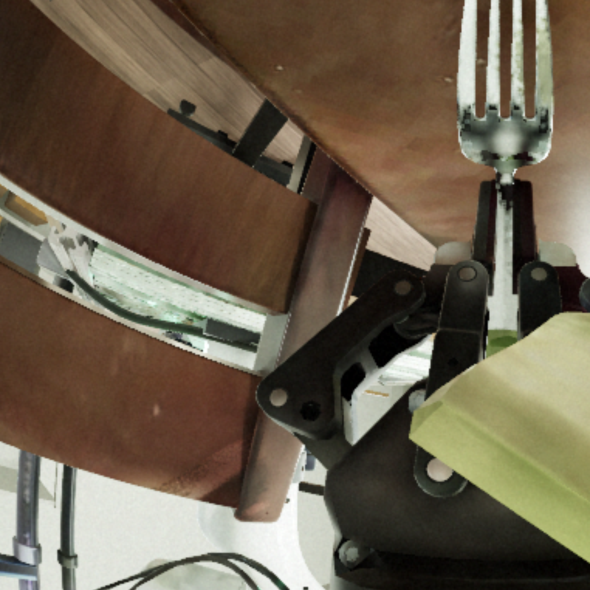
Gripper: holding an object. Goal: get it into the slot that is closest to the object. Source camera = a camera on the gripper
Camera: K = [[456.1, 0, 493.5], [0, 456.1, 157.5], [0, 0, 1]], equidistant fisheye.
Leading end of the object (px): (502, 328)
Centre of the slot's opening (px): (507, 341)
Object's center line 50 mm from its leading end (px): (502, 280)
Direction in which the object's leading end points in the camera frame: [0.01, 0.74, 0.68]
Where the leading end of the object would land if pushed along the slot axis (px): (501, 338)
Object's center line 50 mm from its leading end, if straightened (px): (504, 305)
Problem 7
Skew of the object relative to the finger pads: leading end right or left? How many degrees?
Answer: Right, 0.4 deg
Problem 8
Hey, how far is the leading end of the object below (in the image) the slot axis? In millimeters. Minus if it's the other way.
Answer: -2.1
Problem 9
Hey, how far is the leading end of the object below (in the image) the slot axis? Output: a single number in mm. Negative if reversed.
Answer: -2.1
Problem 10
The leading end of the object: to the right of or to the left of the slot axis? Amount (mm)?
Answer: Left, 3.8 mm
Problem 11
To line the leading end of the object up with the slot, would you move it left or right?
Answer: Right
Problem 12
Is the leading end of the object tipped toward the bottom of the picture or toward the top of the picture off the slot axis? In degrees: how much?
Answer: Down, 14.3 deg
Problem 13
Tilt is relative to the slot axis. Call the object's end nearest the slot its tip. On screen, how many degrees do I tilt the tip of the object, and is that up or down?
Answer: 14.3°, up
